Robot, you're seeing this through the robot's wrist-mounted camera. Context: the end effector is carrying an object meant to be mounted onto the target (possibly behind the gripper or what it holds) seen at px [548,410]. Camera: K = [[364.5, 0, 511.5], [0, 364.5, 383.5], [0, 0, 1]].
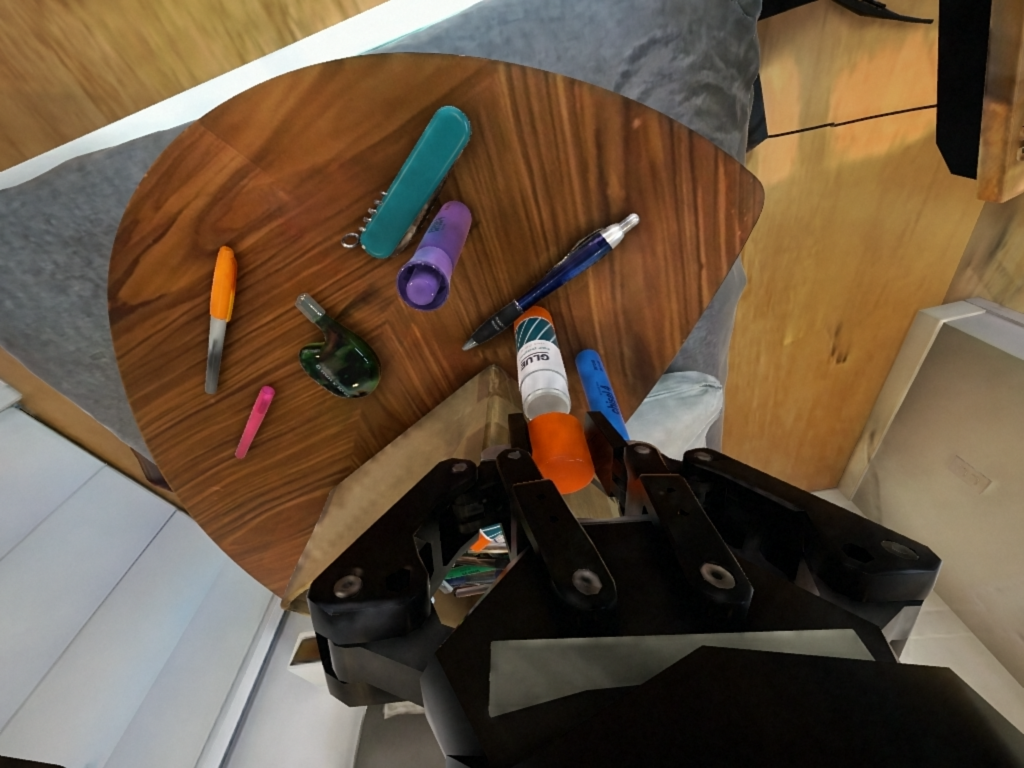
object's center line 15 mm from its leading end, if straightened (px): [556, 456]
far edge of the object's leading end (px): [555, 450]

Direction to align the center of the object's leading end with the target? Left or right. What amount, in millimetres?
1 mm left

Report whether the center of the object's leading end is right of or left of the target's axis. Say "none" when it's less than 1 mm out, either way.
none
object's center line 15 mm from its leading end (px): [557, 458]
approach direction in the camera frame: [-0.02, -0.59, 0.81]
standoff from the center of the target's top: 17 mm
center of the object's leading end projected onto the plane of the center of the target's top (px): [548, 408]
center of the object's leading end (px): [552, 431]
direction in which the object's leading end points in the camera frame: [-0.06, -0.67, 0.74]

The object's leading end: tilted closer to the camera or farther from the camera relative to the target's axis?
closer

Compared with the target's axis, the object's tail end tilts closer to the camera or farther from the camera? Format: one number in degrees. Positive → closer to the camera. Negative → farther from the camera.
-6
